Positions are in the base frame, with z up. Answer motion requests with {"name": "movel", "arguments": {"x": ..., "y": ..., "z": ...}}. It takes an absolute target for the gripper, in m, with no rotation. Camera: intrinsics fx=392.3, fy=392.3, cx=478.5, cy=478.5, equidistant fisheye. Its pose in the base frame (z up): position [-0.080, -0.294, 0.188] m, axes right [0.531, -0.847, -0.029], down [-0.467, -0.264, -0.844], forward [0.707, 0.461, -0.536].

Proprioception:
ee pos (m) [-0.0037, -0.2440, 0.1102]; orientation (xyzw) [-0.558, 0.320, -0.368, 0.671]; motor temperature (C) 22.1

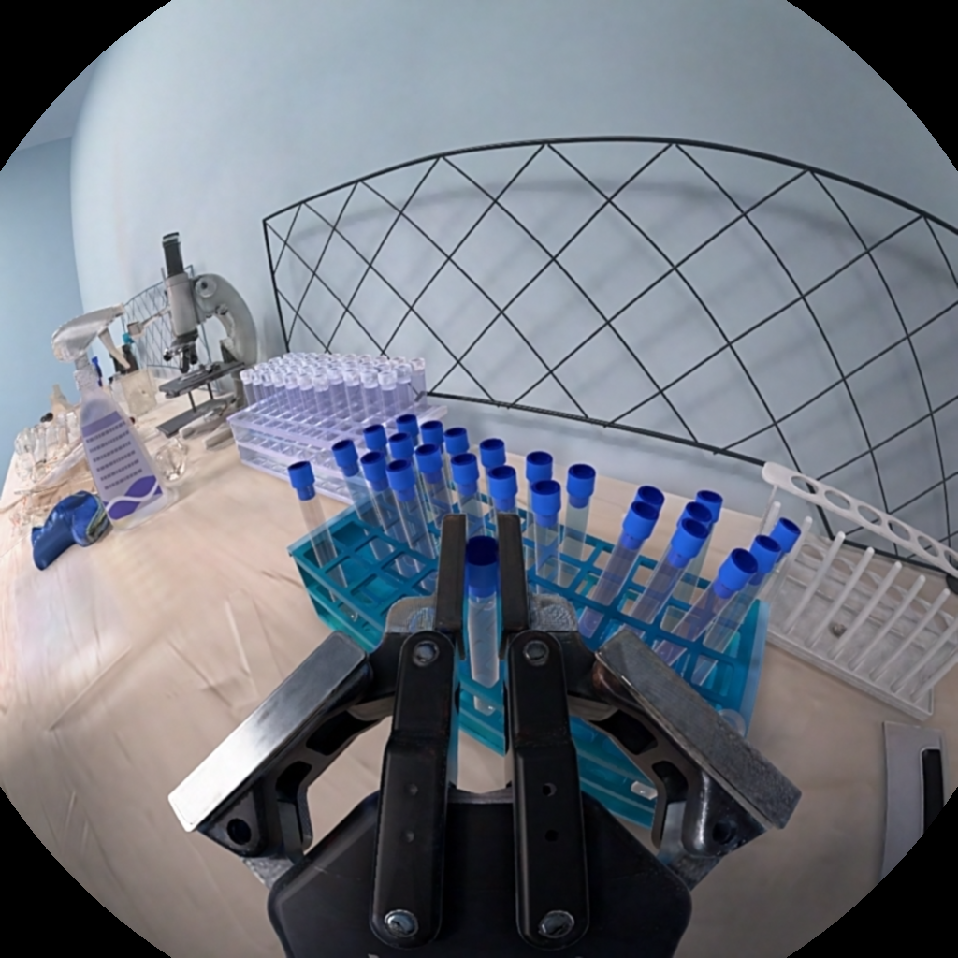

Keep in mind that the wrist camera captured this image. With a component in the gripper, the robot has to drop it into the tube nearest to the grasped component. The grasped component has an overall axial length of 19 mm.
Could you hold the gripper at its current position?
{"name": "movel", "arguments": {"x": -0.0037, "y": -0.2440, "z": 0.1102}}
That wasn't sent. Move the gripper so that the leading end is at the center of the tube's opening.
{"name": "movel", "arguments": {"x": -0.0037, "y": -0.2439, "z": 0.1075}}
